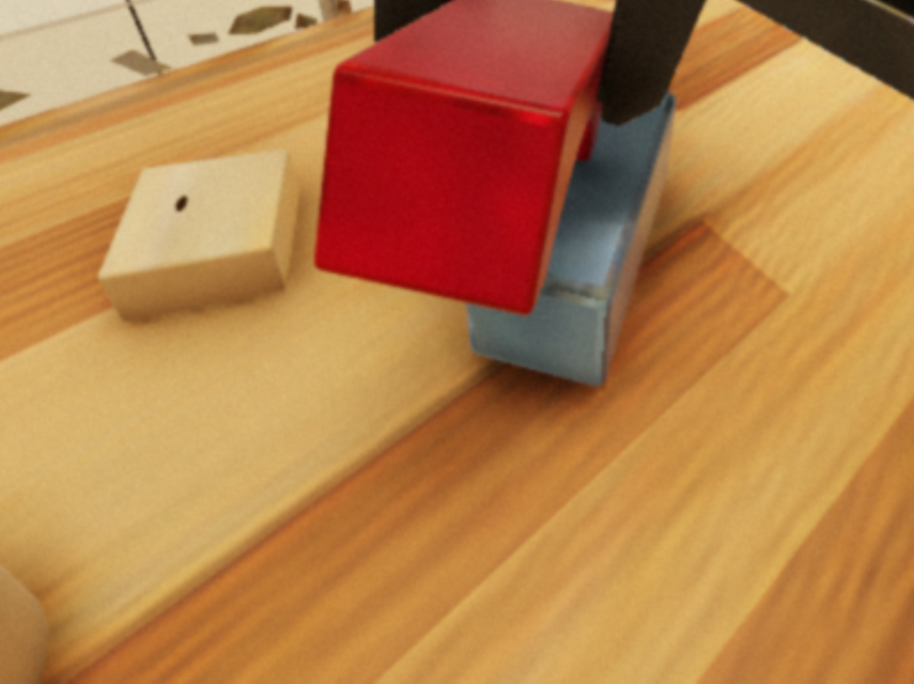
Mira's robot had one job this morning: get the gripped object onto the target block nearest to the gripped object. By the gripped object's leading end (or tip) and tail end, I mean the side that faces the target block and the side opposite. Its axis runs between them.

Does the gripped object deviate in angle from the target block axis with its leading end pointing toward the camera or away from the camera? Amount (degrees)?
Toward, 18°
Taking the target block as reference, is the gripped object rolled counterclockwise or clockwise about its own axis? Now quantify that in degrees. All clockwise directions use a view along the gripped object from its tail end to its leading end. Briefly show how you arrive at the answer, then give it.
Across its leading end, its midline runs from (404, 177) to (570, 213)
Matched to the target block, that would run from (409, 172) to (568, 217)
So it's rolled about 7° counterclockwise
=> Counterclockwise, 7°
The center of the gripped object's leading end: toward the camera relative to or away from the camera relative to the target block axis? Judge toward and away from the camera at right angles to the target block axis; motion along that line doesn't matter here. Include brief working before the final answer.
Leading end at (487, 195), target block at (585, 162)
Gap along the axis ≈ 12.5 mm
Pushed straight on, it lands at (491, 243)
Its miss has a component of 74.8 px toward the camera
Scale that way ≈ 3.89 px/mm
Offset = 74.8 / 3.89 = 19.2 mm
=> Toward
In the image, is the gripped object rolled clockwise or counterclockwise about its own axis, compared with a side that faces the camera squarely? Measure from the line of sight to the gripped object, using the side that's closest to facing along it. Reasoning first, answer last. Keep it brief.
Across its leading end, its midline runs from (404, 177) to (570, 213)
Square to the camera, that would run from (399, 185) to (571, 203)
So it's rolled about 12° clockwise
=> Clockwise
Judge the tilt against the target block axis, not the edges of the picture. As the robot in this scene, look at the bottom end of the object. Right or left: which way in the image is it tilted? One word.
left
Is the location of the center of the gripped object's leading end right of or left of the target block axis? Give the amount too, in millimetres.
Left, 18.2 mm
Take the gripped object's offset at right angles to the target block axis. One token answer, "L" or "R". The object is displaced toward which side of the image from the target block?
L
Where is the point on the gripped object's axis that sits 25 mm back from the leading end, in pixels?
(509, 58)
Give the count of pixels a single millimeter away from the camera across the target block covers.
3.4
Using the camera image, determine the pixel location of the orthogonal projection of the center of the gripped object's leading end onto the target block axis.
(586, 117)
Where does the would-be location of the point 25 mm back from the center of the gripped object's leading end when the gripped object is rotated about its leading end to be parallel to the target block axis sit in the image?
(478, 80)
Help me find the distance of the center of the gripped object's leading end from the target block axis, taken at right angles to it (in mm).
26.5 mm
